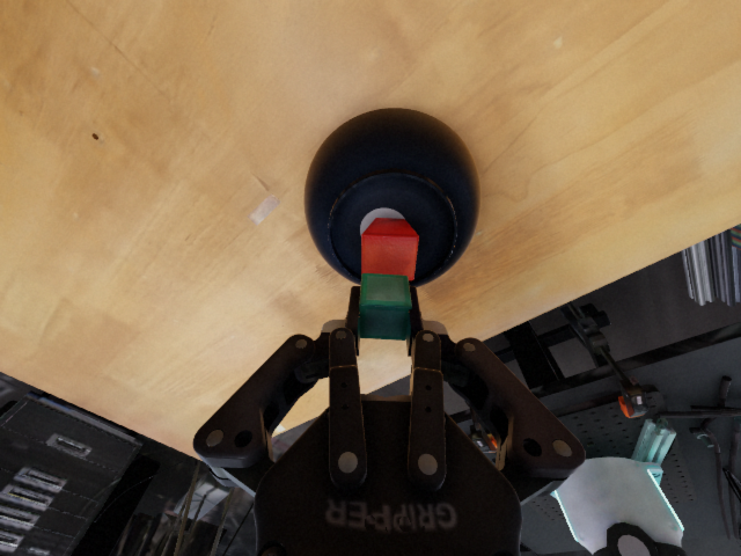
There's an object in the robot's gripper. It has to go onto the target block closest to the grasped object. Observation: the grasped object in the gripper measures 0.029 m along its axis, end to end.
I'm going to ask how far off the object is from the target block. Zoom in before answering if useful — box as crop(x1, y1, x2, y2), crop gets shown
crop(290, 190, 450, 350)
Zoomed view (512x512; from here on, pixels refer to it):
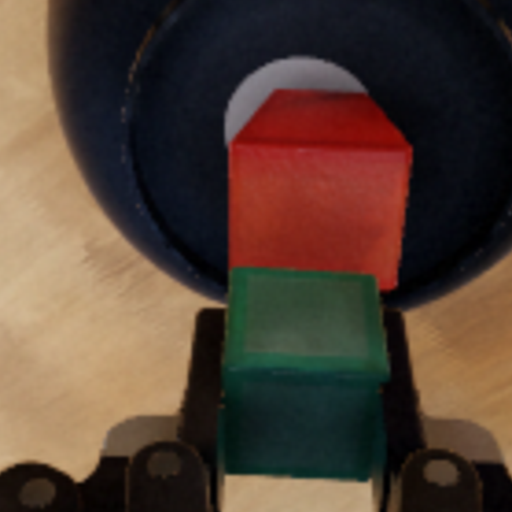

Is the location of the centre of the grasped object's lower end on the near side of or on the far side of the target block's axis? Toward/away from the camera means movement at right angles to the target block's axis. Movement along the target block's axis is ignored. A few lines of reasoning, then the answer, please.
Leading end at (298, 322), target block at (316, 221)
Gap along the axis ≈ 34.1 mm
Pushed straight on, it lands at (300, 231)
Its miss has a component of 10.3 px to the far side
Scale that way ≈ 3.73 px/mm
Offset = 10.3 / 3.73 = 2.8 mm
Final answer: far side

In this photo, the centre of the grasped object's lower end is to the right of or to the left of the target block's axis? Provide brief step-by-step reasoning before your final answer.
Leading end at (298, 322), target block at (316, 221)
Gap along the axis ≈ 34.1 mm
Pushed straight on, it lands at (300, 231)
Its miss has a component of 16.2 px left
Scale that way ≈ 4.36 px/mm
Offset = 16.2 / 4.36 = 3.7 mm
Final answer: left

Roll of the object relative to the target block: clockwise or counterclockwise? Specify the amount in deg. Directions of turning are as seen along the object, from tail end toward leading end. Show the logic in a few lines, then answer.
Across its leading end, its midline runs from (227, 318) to (369, 326)
Matched to the target block, that would run from (227, 320) to (369, 324)
So it's rolled about 2° clockwise
Final answer: 2° clockwise

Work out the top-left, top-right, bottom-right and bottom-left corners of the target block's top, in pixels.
(229, 142), (413, 148), (395, 293), (229, 286)

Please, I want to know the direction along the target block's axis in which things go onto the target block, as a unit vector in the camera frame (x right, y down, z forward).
[0.05, -0.58, 0.82]

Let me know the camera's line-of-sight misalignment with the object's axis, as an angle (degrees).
39

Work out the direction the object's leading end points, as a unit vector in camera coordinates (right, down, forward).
[0.02, -0.59, 0.81]

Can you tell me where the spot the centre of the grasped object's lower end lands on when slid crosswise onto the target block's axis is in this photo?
(317, 311)
